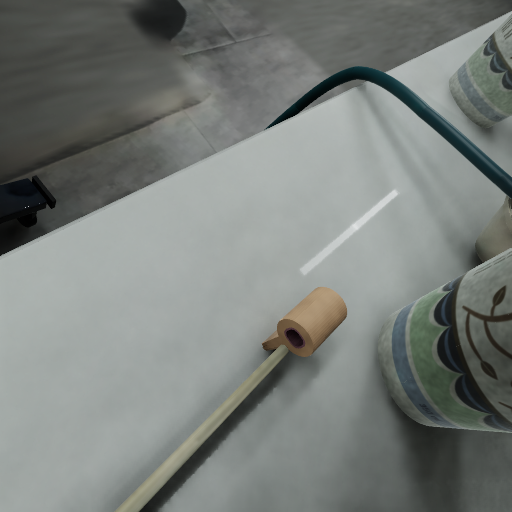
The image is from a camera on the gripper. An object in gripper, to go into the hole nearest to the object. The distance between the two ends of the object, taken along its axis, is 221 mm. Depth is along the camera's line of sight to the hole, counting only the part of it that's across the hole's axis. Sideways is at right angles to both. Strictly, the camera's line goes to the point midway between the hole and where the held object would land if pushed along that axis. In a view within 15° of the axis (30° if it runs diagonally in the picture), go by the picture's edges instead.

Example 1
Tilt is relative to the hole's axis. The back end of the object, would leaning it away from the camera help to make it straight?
No
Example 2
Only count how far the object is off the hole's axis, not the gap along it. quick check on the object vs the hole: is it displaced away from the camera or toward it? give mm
away from the camera, 7.1 mm
